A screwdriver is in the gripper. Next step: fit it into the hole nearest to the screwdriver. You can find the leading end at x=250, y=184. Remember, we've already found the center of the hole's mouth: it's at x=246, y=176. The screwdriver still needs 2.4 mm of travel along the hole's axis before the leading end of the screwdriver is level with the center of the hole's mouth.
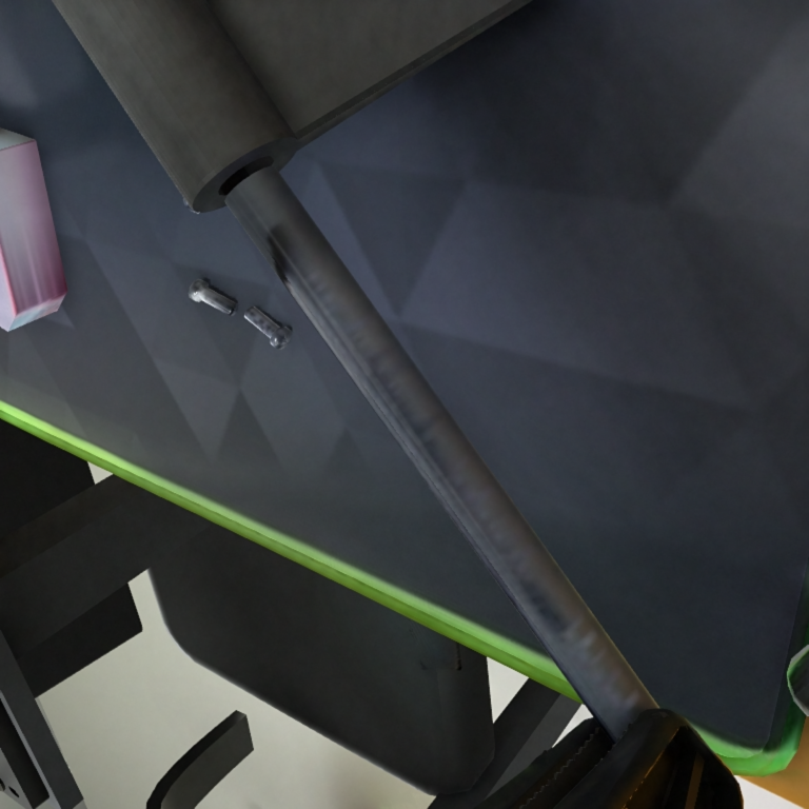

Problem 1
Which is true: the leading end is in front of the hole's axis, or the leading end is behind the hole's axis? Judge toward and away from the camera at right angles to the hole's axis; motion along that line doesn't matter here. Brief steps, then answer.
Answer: Leading end at x=250, y=184, hole at x=246, y=176
Gap along the axis ≈ 2.4 mm
Pushed straight in, it lands at x=238, y=167
Its miss has a component of 11.4 px toward the viewer
Scale that way ≈ 2.44 px/mm
Offset = 11.4 / 2.44 = 4.7 mm
Final answer: In front
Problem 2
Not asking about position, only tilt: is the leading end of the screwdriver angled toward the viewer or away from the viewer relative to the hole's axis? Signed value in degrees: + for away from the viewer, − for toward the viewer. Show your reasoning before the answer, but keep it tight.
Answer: Leading end at x=250, y=184
50 mm back along its center line: x=498, y=530
If it were straight, that would be at x=486, y=540
The difference has a component of 0.8 px away from the viewer
At about 1.87 px/mm, that's 0.8 / 1.87 = 0.4 mm
Its rear end leans asin(0.4 / 50) = 0° that way
Final answer: 0
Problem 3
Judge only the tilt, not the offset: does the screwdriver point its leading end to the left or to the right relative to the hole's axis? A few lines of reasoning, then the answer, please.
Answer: Leading end at x=250, y=184
50 mm back along its center line: x=498, y=530
If it were straight, that would be at x=486, y=540
The difference has a component of 15.0 px to the right
At about 8.42 px/mm, that's 15.0 / 8.42 = 1.8 mm
Its rear end leans asin(1.8 / 50) = 2° that way, so its leading end points to the left
Final answer: Left
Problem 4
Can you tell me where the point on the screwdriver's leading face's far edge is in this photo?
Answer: x=254, y=191
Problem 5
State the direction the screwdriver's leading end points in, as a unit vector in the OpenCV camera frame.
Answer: [-0.58, -0.81, -0.05]
